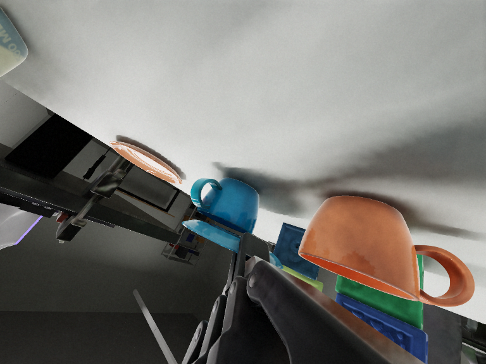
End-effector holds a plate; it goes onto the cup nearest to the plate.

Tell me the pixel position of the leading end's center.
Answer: [235, 234]
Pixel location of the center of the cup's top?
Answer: [223, 222]
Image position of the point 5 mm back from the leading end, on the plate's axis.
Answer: [233, 239]
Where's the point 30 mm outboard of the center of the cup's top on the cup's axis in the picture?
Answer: [209, 253]
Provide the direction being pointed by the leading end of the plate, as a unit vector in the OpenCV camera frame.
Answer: [0.39, -0.88, 0.28]
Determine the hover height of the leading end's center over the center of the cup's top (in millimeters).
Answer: 5 mm
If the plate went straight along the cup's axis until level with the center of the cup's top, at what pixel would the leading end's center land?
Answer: [237, 229]
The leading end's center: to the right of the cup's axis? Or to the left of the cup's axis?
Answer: Right
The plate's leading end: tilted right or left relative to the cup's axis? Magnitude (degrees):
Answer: Left, 1°
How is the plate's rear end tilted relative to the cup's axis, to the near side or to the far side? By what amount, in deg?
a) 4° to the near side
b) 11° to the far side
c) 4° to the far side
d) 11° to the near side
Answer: c
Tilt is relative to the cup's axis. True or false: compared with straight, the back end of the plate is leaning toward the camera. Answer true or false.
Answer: false
